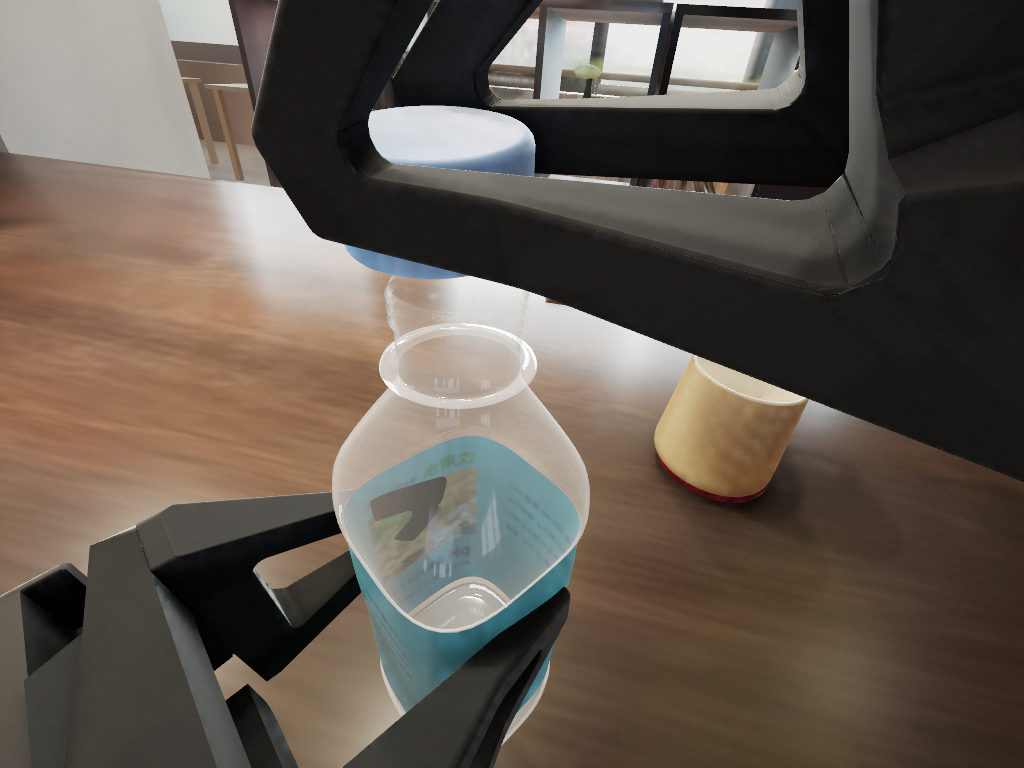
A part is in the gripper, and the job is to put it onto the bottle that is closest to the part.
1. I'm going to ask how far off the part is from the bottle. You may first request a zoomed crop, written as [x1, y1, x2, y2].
[260, 40, 620, 400]
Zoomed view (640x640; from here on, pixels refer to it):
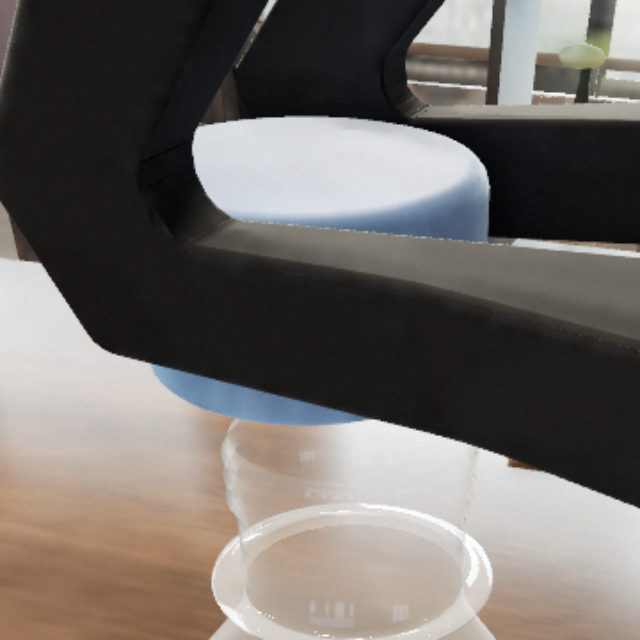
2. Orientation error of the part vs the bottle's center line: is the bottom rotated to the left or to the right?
right
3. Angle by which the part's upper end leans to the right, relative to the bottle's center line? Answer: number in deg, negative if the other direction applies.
-3.5
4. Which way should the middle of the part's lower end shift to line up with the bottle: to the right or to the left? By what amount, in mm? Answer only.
3 mm right
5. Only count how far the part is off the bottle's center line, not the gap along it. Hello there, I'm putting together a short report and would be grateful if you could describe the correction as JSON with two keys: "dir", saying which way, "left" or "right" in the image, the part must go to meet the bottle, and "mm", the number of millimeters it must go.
{"dir": "right", "mm": 3}
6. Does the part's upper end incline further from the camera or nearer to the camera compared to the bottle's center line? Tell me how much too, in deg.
8.6° nearer
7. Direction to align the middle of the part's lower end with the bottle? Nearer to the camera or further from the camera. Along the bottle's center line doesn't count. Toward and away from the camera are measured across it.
further
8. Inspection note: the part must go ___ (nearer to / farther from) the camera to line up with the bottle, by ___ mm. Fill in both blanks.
Farther from, 3 mm
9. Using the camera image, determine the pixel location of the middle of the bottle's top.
[353, 436]
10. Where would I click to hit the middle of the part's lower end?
[319, 343]
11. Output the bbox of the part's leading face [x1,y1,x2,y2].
[149, 280, 482, 429]
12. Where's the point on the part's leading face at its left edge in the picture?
[151, 348]
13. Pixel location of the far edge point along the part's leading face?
[319, 280]
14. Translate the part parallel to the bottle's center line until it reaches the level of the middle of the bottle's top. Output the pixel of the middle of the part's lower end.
[322, 447]
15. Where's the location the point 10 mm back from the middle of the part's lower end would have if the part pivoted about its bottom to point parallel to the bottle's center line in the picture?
[316, 227]
